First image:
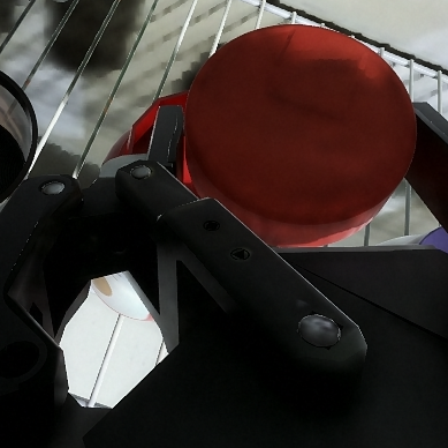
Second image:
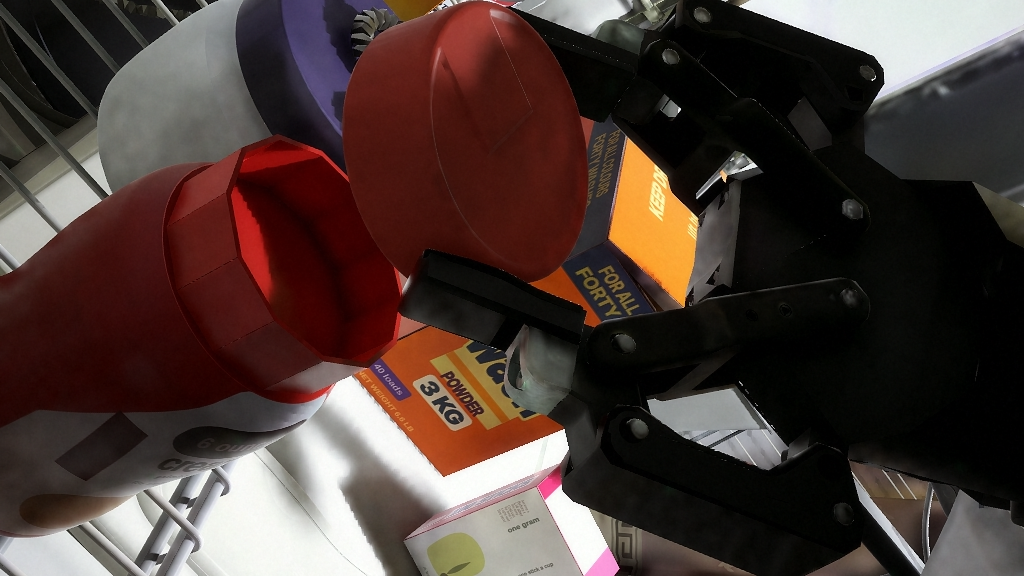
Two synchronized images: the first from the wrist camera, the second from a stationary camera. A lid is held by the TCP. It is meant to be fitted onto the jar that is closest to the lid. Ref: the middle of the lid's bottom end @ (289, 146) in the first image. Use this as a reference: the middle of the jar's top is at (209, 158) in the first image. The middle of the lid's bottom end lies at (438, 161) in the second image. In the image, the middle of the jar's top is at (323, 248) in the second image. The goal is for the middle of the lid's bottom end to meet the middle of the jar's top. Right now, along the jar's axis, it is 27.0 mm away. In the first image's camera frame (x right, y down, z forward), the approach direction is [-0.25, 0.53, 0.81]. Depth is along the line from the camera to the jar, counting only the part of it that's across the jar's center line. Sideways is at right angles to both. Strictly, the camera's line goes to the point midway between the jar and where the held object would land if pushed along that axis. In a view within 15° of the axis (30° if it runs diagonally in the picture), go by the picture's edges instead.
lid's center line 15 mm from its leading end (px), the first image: (295, 123)
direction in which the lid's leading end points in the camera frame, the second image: [-0.80, 0.14, 0.58]

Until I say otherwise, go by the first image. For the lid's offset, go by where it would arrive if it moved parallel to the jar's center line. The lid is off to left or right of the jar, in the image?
Right

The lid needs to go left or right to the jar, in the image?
Left

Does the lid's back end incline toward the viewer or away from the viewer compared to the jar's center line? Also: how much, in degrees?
toward, 10.7°
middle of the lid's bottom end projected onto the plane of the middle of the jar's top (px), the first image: (259, 180)

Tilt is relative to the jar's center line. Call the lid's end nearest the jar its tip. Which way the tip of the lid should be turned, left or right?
It should be turned to the left.

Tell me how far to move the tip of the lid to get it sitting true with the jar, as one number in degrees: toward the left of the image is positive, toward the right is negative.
12.2°
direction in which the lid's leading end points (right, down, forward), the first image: [0.03, 0.52, 0.85]
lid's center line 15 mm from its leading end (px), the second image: (489, 147)
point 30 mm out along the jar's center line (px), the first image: (235, 116)
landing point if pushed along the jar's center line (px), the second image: (350, 209)
